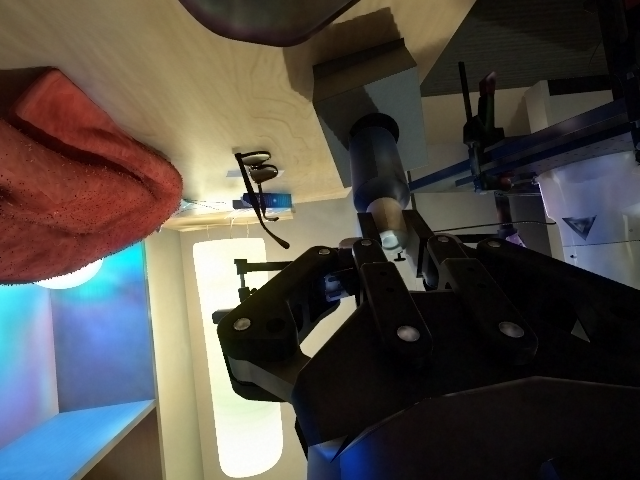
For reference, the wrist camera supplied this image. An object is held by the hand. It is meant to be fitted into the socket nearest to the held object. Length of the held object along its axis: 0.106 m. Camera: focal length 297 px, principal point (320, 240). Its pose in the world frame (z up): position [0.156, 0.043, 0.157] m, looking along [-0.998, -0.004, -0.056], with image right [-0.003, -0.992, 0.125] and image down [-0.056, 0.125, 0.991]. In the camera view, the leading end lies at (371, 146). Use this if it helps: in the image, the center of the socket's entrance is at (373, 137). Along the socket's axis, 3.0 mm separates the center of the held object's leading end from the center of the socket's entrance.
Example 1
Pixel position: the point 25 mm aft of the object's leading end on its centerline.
(375, 163)

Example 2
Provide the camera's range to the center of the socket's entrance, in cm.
24.7 cm

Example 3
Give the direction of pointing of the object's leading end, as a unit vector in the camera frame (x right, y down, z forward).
[0.01, -0.71, 0.70]

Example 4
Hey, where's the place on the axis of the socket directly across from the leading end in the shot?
(373, 139)

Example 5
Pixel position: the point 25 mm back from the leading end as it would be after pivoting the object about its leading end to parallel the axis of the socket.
(375, 164)

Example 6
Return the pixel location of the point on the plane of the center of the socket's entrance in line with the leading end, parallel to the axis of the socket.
(371, 145)

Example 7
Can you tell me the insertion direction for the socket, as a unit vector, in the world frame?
[-0.65, -0.11, -0.75]

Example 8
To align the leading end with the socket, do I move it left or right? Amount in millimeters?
2.8 mm right

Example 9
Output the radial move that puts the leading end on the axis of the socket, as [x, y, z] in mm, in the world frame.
[4.9, -1.4, -4.0]

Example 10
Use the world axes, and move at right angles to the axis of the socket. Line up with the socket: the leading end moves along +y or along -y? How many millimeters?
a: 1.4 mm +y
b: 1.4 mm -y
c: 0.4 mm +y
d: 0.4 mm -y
b

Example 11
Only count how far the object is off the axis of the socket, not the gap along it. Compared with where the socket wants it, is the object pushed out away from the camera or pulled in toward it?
Pushed out

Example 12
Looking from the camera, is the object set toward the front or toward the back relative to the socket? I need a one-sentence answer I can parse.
It is set toward the back.
